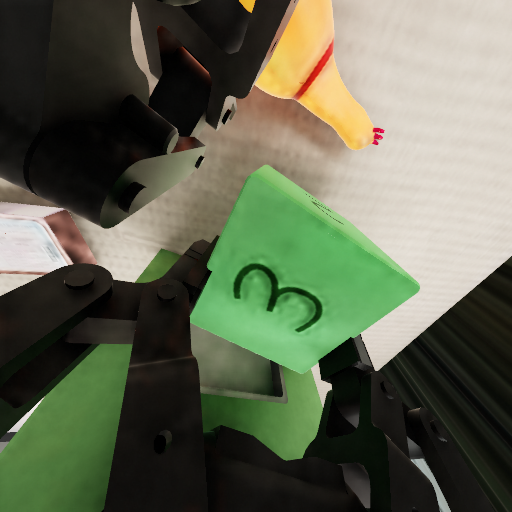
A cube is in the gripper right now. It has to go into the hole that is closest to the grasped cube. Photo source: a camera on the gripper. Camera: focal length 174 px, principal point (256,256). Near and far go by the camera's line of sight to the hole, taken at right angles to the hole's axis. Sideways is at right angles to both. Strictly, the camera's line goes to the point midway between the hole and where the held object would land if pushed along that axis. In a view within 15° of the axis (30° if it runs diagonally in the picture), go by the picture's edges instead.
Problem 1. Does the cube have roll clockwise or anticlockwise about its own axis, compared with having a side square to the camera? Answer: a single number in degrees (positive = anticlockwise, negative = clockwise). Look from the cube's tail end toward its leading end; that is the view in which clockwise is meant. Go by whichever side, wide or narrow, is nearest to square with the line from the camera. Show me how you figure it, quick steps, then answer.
Across its leading end, its midline runs from (207,277) to (295,323)
Square to the camera, that would run from (216,268) to (294,338)
So it's rolled about 22° anticlockwise
Answer: 22
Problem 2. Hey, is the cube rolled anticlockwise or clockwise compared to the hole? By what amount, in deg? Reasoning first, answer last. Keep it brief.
Across its leading end, its midline runs from (207,277) to (295,323)
Matched to the hole, that would run from (204,283) to (294,316)
So it's rolled about 10° clockwise
Answer: 10° clockwise
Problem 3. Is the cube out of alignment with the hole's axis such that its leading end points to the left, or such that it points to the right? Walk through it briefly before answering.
Leading end at (253,301)
50 mm back along its center line: (300,246)
If it were straight, that would be at (295,242)
The difference has a component of 6.8 px to the right
At about 1.87 px/mm, that's 6.8 / 1.87 = 3.6 mm
Its tail end leans asin(3.6 / 50) = 4° that way, so its leading end points to the left
Answer: left
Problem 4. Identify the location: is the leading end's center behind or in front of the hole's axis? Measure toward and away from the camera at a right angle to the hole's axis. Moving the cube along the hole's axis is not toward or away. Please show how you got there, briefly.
Leading end at (253,301), hole at (232,332)
Gap along the axis ≈ 30.0 mm
Pushed straight in, it lands at (235,327)
Its miss has a component of 6.4 px away from the viewer
Scale that way ≈ 1.12 px/mm
Offset = 6.4 / 1.12 = 5.7 mm
Answer: behind
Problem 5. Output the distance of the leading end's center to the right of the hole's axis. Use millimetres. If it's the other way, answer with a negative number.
0.2
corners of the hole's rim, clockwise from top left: (193,284), (269,307), (283,397), (159,380)
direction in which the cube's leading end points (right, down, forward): [-0.51, 0.72, 0.47]
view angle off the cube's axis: 50°
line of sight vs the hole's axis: 39°
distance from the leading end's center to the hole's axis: 5.7 mm
